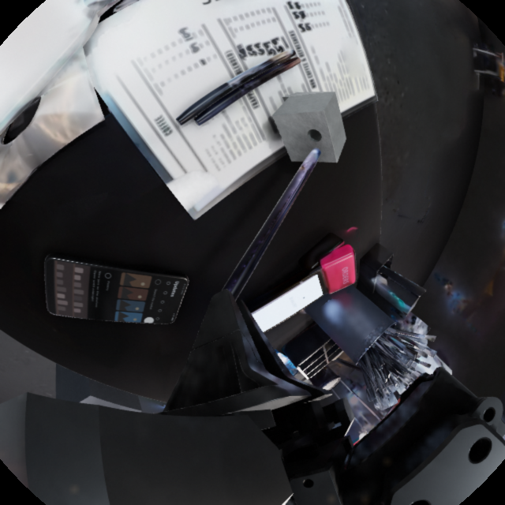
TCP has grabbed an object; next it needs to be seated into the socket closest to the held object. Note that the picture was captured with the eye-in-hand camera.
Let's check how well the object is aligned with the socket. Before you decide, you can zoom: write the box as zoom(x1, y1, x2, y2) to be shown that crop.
zoom(270, 90, 370, 190)
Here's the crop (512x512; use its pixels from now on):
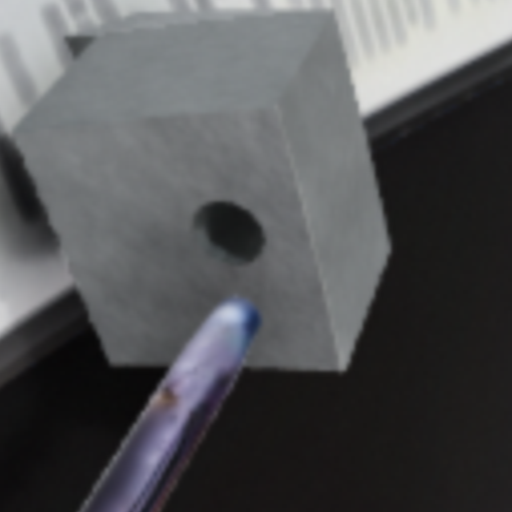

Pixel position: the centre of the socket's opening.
[227, 233]

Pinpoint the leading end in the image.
[240, 313]

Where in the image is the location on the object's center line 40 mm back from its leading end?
[147, 467]

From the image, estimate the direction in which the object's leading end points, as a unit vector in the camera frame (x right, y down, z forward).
[0.50, -0.81, 0.30]

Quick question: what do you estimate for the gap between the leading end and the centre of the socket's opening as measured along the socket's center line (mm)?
6.7 mm

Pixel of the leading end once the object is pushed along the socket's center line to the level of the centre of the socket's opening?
[251, 292]

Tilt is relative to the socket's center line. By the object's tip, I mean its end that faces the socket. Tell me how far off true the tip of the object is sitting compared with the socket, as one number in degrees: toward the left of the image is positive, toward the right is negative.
-3°

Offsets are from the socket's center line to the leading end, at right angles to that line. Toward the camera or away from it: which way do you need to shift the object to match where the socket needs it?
Toward

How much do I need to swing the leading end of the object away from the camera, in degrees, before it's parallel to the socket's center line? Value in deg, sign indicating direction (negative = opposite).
2
